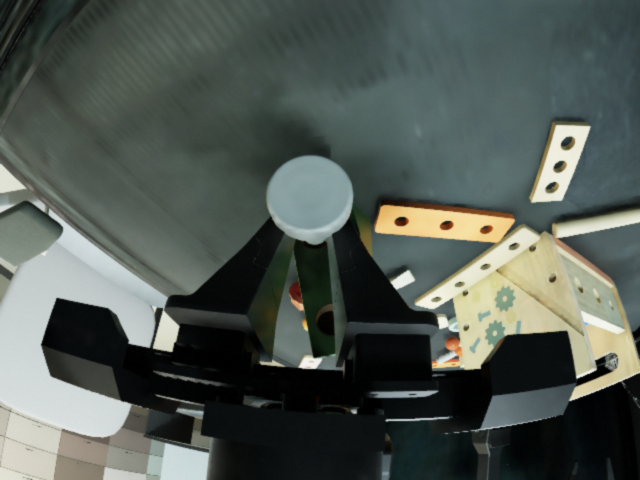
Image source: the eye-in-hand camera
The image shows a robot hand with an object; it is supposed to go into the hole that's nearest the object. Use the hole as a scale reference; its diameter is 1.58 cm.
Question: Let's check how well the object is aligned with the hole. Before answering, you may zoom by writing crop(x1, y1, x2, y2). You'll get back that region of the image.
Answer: crop(260, 160, 370, 270)
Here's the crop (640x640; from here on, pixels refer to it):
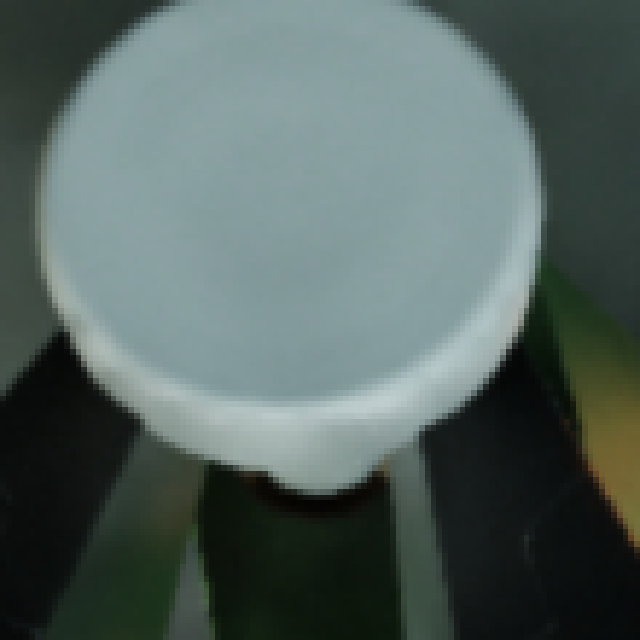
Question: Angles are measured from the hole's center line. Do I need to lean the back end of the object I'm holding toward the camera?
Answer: No.
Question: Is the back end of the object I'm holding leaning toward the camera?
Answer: Yes.
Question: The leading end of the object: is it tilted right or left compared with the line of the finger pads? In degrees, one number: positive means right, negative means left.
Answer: 1
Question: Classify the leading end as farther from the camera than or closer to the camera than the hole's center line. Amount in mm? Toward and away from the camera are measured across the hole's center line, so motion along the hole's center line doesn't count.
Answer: 0 mm
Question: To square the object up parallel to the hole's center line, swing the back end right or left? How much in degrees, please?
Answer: 2° right
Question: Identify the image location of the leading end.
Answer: [319, 420]
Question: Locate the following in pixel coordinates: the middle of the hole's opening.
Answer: [317, 433]
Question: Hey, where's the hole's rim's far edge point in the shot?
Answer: [313, 355]
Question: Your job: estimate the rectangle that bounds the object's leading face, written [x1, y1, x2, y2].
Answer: [243, 347, 396, 494]
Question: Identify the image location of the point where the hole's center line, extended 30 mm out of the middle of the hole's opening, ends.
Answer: [309, 284]
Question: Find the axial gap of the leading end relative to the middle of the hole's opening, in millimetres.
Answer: 3
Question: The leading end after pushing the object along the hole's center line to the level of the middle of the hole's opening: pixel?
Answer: [320, 431]
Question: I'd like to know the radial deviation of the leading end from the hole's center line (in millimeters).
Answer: 0
